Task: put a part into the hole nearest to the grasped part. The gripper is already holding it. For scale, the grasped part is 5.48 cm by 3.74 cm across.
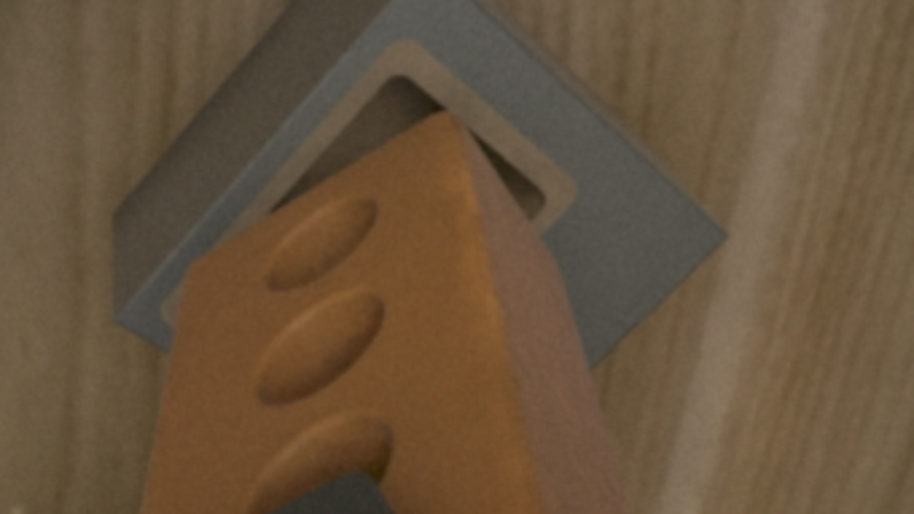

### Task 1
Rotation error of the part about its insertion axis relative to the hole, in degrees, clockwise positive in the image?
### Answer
+14

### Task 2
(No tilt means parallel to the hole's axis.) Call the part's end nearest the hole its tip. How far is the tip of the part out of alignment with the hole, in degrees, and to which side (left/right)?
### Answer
8 degrees, right
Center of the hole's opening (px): (372, 251)
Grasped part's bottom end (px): (374, 263)
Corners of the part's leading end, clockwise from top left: (185, 262), (446, 102), (555, 264), (311, 404)
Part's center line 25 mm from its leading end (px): (378, 341)
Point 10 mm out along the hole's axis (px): (381, 278)
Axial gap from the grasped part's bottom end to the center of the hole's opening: 6 mm
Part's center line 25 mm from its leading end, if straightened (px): (400, 338)
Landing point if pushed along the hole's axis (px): (369, 249)
